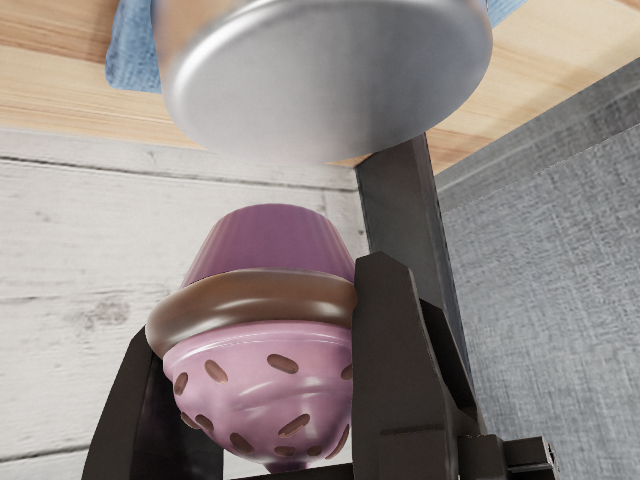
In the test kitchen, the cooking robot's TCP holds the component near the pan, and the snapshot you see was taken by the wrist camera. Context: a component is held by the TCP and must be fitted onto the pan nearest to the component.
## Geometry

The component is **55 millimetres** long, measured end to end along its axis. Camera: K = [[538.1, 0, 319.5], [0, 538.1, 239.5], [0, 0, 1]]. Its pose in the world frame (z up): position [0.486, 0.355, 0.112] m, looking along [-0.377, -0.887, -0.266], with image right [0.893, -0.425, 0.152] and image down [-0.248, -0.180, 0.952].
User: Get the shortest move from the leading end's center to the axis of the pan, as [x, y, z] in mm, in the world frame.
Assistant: [14.0, -17.8, 0.0]
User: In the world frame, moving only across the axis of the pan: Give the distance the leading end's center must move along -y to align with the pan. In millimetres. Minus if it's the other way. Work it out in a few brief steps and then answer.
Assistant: Move right ≈ 19.9 mm, along [0.92, -0.40, 0.00]
Move farther from the camera ≈ 10.9 mm, along [-0.40, -0.92, 0.00]
y: 19.9 × -0.4 + 10.9 × -0.92 = -18.0 mm
Answer: 18.0
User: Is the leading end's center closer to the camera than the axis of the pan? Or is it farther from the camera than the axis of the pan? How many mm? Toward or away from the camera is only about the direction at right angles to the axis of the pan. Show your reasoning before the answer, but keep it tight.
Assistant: Leading end at [274, 234], pan at [332, 104]
Gap along the axis ≈ 38.0 mm
Pushed straight on, it lands at [255, 94]
Its miss has a component of 21.1 px closer to the camera
Scale that way ≈ 1.94 px/mm
Offset = 21.1 / 1.94 = 10.9 mm
Answer: 10.9 mm closer
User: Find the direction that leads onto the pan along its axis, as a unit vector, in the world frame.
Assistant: [0.00, 0.00, -1.00]
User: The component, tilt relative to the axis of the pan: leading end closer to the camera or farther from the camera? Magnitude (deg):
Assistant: 14° farther
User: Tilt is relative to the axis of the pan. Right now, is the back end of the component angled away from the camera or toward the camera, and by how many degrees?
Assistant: Toward the camera, 14 degrees
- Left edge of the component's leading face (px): [211, 238]
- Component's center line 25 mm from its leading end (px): [273, 334]
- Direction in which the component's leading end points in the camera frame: [-0.03, -0.87, 0.49]
